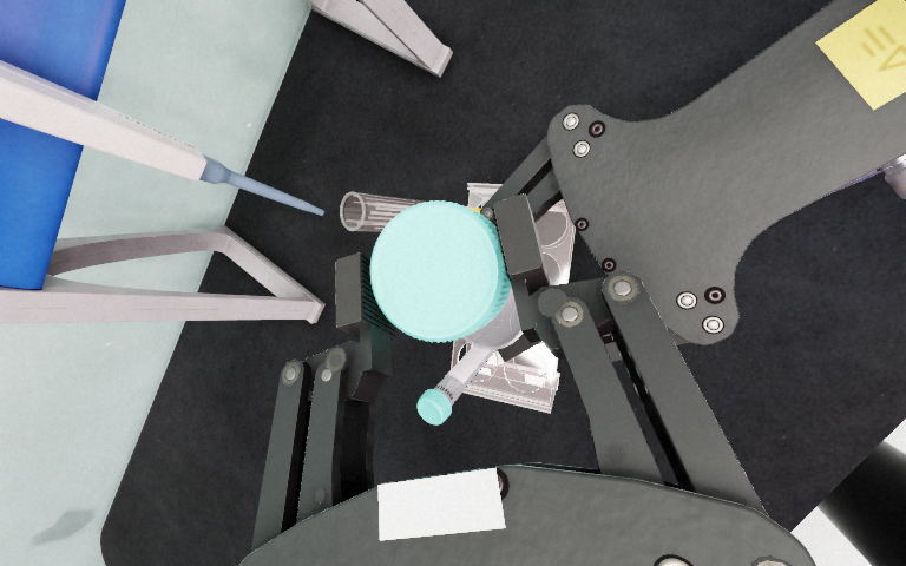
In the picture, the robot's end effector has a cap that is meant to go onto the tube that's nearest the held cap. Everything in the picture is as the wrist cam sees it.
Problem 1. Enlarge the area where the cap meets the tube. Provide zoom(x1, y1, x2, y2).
zoom(380, 160, 620, 400)
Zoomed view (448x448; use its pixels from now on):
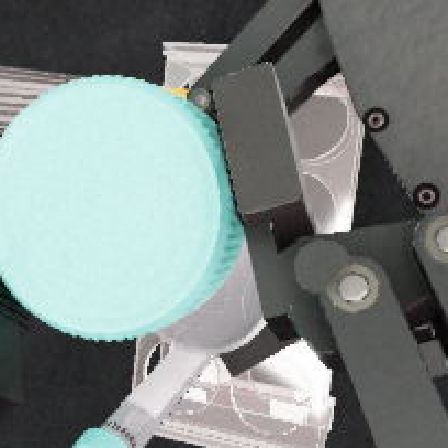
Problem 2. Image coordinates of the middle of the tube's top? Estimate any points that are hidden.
[201, 279]
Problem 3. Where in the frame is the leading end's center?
[127, 208]
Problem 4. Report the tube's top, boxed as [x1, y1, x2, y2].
[130, 204, 276, 355]
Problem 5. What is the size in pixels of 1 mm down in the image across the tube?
5.4
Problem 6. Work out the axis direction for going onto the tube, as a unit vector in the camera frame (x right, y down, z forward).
[0.34, -0.05, 0.94]
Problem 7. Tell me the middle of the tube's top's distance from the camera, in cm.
12.8 cm
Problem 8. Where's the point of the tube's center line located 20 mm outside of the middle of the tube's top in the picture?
[169, 295]
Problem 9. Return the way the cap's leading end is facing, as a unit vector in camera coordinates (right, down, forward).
[0.27, -0.04, 0.96]
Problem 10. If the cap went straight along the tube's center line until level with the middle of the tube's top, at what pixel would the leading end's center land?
[187, 204]
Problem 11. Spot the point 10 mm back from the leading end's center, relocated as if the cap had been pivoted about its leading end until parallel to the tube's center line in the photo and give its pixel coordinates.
[100, 210]
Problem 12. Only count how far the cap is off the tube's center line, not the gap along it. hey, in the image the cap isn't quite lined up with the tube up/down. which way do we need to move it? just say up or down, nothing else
down
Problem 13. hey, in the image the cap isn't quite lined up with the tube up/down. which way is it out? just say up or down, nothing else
up
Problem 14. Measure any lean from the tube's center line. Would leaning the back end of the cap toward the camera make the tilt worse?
Yes
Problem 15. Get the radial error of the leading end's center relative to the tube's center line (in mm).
14.2 mm
